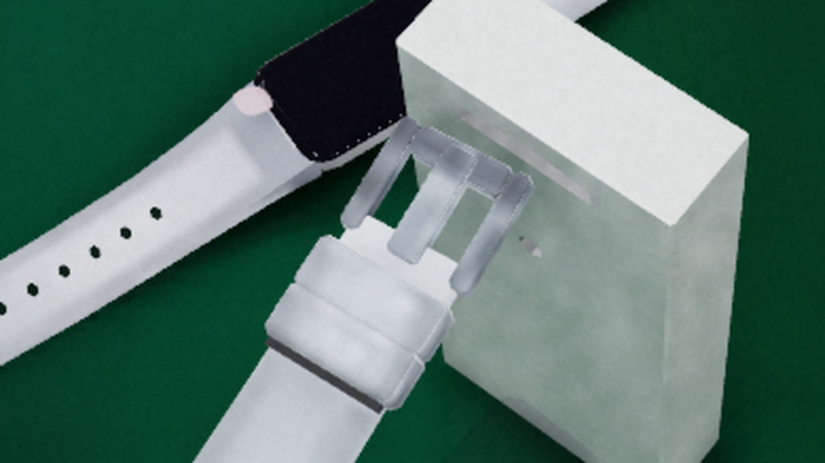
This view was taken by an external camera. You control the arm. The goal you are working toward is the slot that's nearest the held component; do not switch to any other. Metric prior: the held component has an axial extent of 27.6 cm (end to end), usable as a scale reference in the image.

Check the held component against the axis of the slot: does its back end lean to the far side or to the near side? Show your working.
If it were straight, the held component would be seen about 69° from end-on
It's seen about 79° from end-on
Its back end leans 79 - 69 = 10° to the far side, so its leading end points to the near side
Answer: far side
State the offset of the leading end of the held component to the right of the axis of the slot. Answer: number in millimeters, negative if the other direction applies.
-5.8
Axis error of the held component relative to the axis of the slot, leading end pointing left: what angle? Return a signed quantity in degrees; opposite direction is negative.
8
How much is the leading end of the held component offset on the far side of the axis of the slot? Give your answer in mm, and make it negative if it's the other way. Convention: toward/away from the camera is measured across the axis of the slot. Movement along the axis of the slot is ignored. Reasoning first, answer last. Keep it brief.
Leading end at (473, 145), slot at (524, 153)
Gap along the axis ≈ 4.6 mm
Pushed straight in, it lands at (495, 120)
Its miss has a component of 5.0 px to the near side
Scale that way ≈ 2.72 px/mm
Offset = 5.0 / 2.72 = 1.8 mm
Answer: -1.8
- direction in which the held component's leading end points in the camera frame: [0.54, -0.81, 0.22]
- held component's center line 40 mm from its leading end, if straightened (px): (275, 367)
